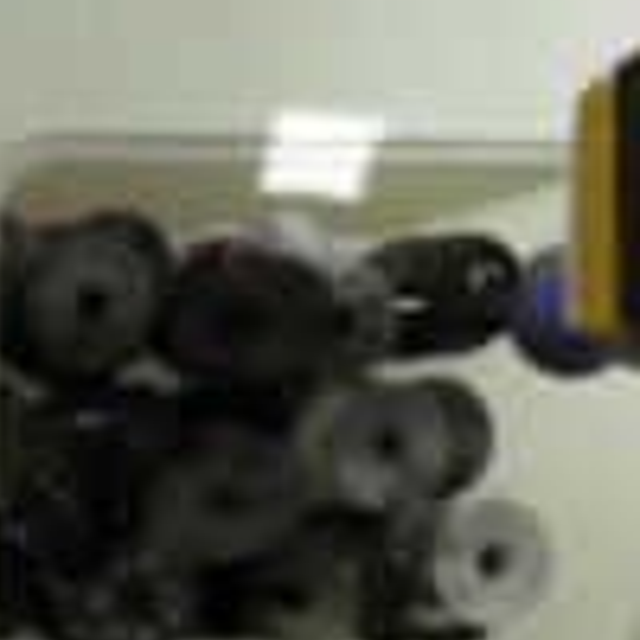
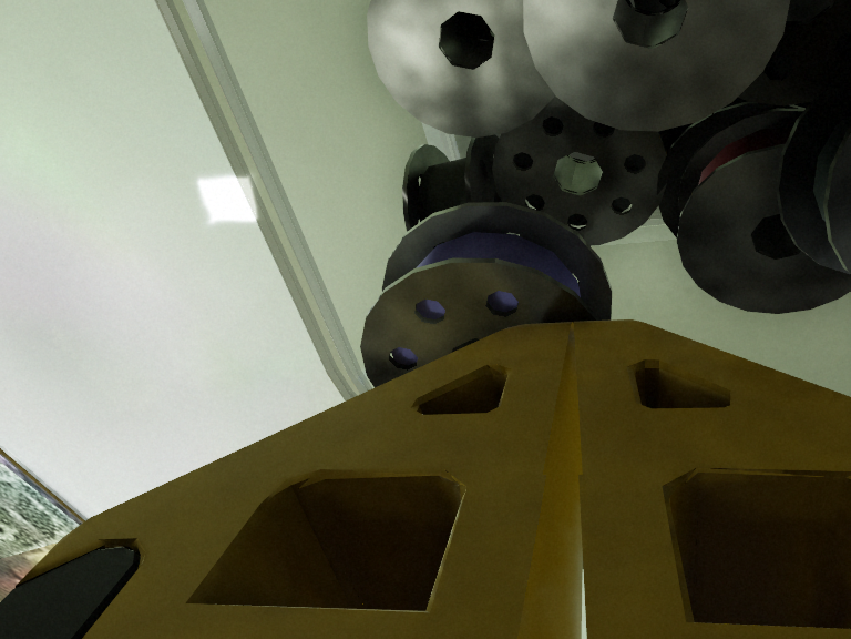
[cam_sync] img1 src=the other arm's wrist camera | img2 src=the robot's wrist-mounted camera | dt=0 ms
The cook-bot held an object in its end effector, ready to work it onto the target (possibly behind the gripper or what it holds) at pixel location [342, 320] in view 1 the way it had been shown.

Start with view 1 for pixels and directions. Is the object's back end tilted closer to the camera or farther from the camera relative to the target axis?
closer

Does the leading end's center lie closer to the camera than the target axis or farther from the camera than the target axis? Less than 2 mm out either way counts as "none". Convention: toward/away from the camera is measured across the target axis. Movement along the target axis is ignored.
farther

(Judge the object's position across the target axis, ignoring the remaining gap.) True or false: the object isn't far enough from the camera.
False
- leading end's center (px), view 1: [573, 309]
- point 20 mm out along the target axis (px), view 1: [478, 297]
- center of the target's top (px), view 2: [577, 174]
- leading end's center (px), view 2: [495, 301]
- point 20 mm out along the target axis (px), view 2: [555, 271]
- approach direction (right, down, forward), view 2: [0.26, -0.63, 0.73]
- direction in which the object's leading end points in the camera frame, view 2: [0.18, -0.63, 0.76]
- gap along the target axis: 30 mm
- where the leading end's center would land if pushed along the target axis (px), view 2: [542, 149]
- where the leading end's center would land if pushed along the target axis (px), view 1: [361, 343]
